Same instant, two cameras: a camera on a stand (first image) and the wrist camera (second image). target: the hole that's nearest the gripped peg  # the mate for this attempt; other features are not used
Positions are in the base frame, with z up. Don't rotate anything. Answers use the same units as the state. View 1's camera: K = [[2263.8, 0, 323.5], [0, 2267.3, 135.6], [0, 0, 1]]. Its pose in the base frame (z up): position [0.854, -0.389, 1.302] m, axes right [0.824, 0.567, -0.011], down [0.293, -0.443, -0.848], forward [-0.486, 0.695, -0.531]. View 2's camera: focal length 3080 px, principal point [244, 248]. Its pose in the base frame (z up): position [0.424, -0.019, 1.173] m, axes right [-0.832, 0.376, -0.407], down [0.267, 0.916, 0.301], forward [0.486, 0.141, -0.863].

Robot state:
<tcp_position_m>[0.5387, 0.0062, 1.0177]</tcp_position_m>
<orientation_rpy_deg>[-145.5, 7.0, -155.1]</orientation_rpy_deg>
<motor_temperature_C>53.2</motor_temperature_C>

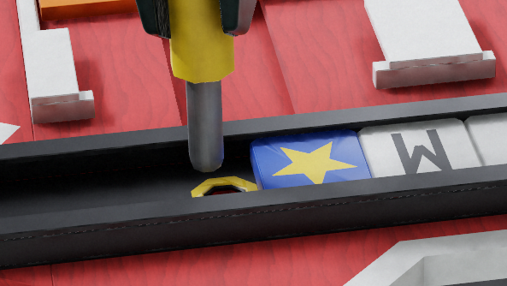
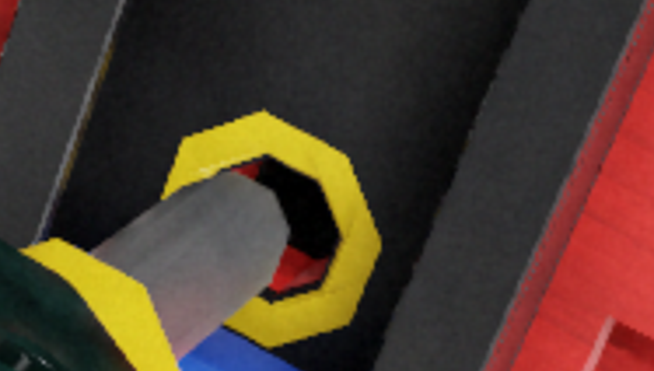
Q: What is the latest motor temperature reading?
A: 53.2 C

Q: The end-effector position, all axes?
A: [0.5387, 0.0062, 1.0177]

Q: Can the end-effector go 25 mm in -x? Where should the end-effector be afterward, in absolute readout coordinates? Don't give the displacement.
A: [0.5137, 0.0062, 1.0177]

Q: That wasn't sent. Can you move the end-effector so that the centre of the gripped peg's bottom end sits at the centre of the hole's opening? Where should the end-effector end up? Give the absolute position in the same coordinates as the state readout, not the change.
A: [0.5425, 0.0090, 1.0080]
